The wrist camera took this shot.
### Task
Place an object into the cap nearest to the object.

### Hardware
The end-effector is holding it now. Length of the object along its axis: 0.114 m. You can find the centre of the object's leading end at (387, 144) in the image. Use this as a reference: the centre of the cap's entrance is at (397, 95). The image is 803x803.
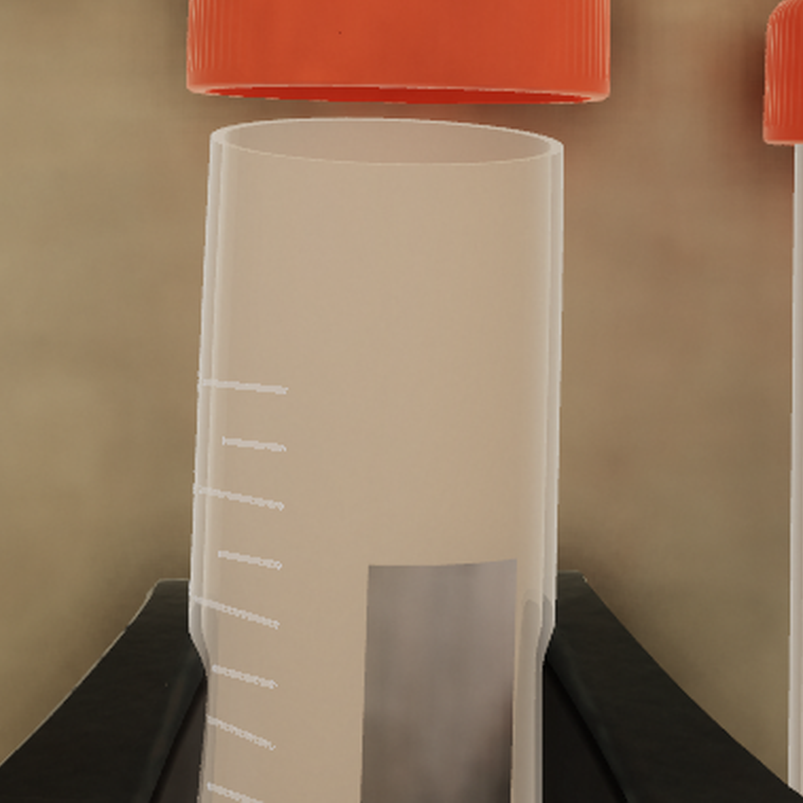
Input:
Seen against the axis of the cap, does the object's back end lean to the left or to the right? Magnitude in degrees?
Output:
left, 1 degree
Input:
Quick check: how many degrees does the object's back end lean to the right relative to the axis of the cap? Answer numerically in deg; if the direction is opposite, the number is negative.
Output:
-1
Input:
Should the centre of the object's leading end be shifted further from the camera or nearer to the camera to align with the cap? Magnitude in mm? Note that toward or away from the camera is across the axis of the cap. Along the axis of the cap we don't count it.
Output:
Can't tell exactly from this view: somewhere between 11.0 mm nearer and 8.0 mm further. A closer look or another angle would help.
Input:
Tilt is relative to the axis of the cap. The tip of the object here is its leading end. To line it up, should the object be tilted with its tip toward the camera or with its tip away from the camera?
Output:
Tilt it 7° with its tip toward the camera.
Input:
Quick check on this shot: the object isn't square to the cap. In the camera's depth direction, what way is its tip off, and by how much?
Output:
Away from the camera, 7°
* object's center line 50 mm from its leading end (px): (367, 766)
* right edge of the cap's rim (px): (590, 99)
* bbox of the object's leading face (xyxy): [212, 117, 562, 165]
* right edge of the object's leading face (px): (562, 150)
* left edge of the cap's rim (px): (204, 92)
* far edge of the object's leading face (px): (387, 164)
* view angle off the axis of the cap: 88 degrees
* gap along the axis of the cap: 4.1 mm
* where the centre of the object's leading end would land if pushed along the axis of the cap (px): (388, 96)
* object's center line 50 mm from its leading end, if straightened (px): (375, 736)
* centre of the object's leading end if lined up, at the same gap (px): (396, 144)
